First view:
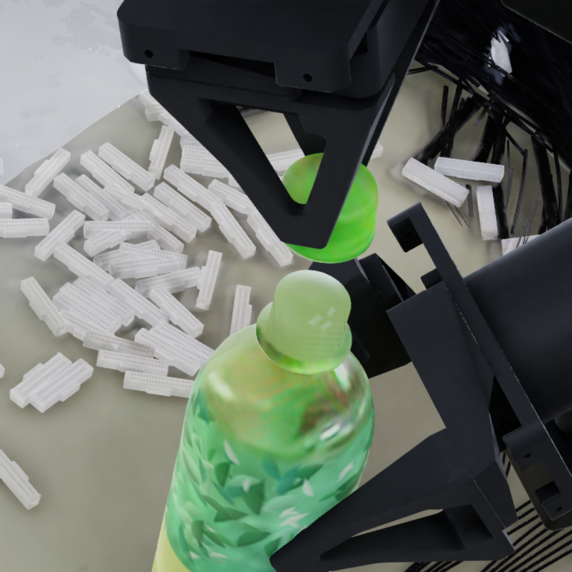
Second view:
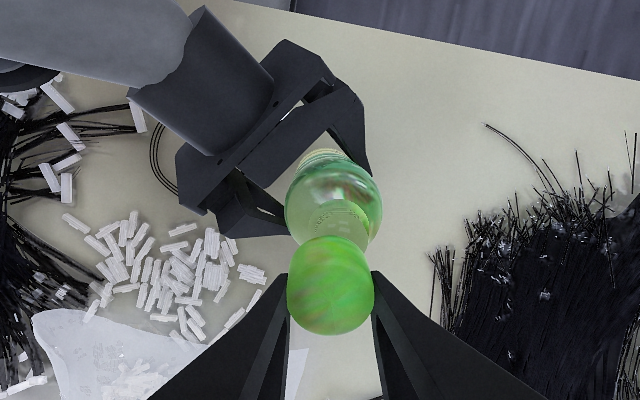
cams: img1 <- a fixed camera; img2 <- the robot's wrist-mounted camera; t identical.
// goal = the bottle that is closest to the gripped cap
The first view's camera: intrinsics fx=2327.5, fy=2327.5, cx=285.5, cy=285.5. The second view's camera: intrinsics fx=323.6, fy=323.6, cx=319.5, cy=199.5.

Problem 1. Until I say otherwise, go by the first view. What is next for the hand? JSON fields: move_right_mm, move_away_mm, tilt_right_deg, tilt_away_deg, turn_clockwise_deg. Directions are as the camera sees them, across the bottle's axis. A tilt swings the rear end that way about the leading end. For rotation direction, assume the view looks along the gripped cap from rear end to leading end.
{"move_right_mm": 2.4, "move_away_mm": -7.2, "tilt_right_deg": 6, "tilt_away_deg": -1, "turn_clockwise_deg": 0}
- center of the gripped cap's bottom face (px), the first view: [325, 229]
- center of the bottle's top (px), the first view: [313, 299]
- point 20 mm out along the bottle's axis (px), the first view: [325, 256]
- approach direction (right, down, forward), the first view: [-0.18, 0.65, 0.74]
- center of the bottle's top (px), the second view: [341, 240]
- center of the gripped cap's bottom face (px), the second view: [328, 270]
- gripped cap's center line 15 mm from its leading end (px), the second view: [330, 293]
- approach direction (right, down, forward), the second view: [-0.01, -0.20, 0.98]
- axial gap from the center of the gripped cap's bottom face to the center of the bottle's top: 24.4 mm
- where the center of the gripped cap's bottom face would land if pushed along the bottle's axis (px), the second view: [326, 248]
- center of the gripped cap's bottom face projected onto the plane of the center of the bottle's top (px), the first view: [310, 280]
